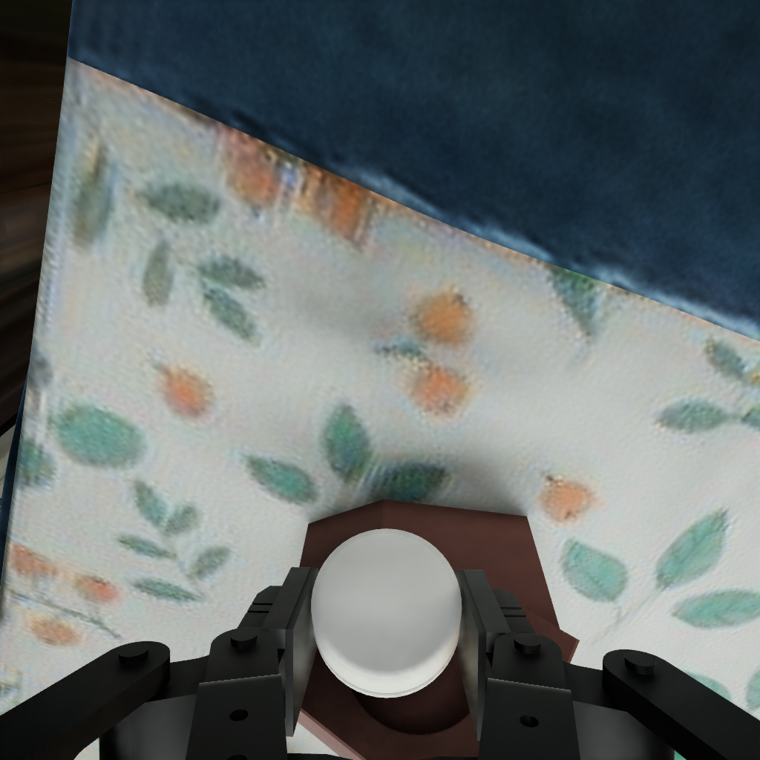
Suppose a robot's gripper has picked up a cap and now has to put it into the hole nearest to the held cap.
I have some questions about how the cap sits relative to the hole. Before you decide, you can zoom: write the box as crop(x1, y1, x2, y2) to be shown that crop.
crop(140, 360, 540, 760)
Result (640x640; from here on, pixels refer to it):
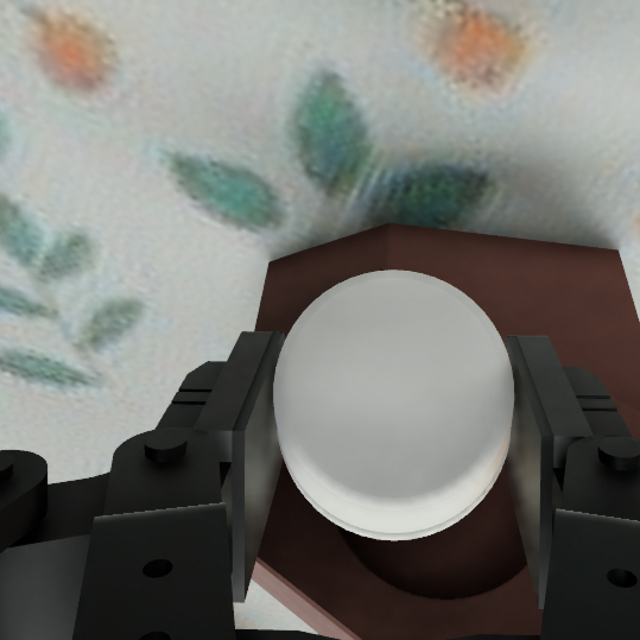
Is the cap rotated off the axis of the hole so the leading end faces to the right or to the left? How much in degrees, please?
1 deg left
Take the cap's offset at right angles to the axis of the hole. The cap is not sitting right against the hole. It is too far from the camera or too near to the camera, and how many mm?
Too near to the camera, by 3.4 mm.
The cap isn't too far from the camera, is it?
No, it isn't.
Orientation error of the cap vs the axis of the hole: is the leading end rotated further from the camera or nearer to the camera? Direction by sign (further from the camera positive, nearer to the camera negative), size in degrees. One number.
9
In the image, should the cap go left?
No
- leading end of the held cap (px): [394, 409]
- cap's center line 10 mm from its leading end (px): [393, 389]
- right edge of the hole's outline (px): [558, 464]
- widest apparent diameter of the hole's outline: 241 px
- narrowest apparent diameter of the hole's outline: 230 px
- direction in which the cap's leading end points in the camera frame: [0.02, 0.64, 0.77]
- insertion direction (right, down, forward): [0.05, 0.75, 0.66]
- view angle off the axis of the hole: 23 deg
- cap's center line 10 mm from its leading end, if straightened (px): [391, 379]
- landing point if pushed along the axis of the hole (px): [400, 488]
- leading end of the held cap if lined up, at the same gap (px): [441, 388]
